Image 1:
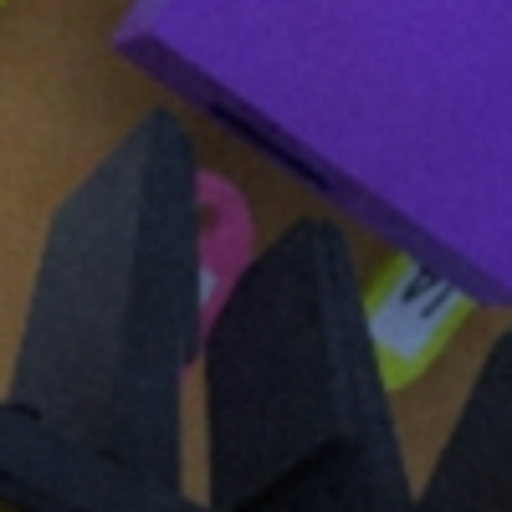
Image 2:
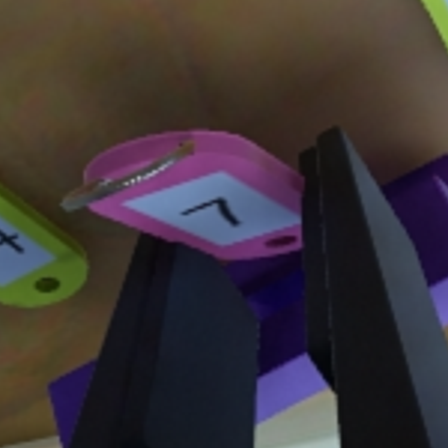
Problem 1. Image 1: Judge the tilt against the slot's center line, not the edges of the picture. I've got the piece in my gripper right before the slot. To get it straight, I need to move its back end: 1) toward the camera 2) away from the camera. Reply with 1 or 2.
1
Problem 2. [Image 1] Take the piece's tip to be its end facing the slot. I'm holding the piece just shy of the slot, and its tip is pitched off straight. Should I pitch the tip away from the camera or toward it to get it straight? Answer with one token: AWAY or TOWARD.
AWAY
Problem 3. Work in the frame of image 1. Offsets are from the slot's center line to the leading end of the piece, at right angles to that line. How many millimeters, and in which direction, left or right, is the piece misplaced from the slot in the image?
4.1 mm, left
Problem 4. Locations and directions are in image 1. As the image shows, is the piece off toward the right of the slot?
No
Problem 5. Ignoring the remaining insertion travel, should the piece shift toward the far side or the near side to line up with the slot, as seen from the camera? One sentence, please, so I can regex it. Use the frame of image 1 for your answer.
It should shift toward the near side.
